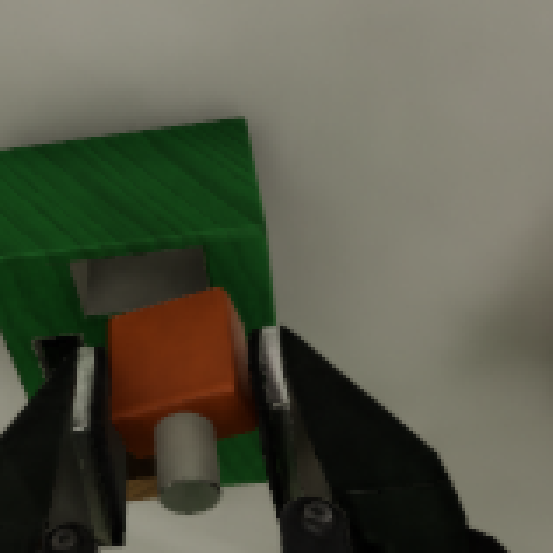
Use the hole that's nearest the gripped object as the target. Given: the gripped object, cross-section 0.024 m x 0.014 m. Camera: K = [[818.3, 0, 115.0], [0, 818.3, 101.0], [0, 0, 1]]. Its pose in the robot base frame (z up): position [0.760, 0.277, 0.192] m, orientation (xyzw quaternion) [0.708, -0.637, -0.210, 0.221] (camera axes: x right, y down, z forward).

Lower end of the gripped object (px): (174, 318)
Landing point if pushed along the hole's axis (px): (173, 295)

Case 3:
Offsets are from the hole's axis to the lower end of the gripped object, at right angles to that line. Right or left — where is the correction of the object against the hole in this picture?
Left

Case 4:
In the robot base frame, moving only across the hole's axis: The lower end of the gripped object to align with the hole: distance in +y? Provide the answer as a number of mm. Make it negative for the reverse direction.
+6.6

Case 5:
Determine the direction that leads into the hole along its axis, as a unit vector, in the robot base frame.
[0.00, 0.00, -1.00]

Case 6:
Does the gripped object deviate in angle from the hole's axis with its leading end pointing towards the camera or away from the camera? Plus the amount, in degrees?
Away, 1°
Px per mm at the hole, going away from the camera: 3.5
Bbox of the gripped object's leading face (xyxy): [106, 279, 242, 353]

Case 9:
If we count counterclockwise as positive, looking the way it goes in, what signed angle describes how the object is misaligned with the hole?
12°

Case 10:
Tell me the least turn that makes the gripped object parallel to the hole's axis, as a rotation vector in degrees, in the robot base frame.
[-1, -2, 0]

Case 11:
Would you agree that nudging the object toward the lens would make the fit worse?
No
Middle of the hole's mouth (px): (141, 285)

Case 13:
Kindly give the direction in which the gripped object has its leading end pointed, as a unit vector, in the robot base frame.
[-0.03, 0.02, -1.00]
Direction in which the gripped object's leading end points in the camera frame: [-0.01, -0.56, 0.83]

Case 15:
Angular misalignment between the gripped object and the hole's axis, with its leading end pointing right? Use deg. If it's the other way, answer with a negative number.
-1

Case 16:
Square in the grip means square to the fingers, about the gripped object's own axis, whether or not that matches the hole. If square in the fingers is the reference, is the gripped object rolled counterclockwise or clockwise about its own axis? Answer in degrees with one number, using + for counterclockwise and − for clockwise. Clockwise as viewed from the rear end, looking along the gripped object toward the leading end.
+13
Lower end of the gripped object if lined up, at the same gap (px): (141, 308)
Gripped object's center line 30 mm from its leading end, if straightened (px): (182, 464)
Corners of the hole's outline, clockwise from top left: (66, 263), (203, 247), (213, 305), (83, 319)
